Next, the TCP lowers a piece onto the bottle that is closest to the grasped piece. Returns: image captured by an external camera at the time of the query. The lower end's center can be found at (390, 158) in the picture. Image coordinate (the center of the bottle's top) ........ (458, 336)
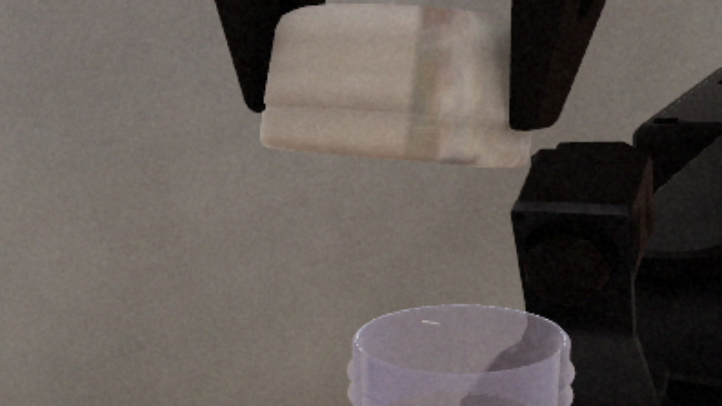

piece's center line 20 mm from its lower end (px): (406, 24)
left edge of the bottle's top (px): (351, 336)
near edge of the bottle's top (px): (462, 375)
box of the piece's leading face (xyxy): [259, 147, 525, 170]
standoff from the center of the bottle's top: 28.6 mm
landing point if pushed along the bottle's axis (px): (392, 329)
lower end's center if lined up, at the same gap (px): (461, 159)
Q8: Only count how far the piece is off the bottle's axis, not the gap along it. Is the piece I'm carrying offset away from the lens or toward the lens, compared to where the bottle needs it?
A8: It's offset away from the lens.
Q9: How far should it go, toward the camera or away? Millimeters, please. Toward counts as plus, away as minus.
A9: +3.7 mm
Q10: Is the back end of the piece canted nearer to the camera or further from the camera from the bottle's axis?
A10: further
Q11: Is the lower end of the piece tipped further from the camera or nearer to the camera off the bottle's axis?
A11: nearer
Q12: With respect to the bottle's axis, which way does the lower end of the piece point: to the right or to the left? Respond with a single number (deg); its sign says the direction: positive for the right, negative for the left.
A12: -7
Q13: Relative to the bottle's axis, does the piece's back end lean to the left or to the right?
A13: right
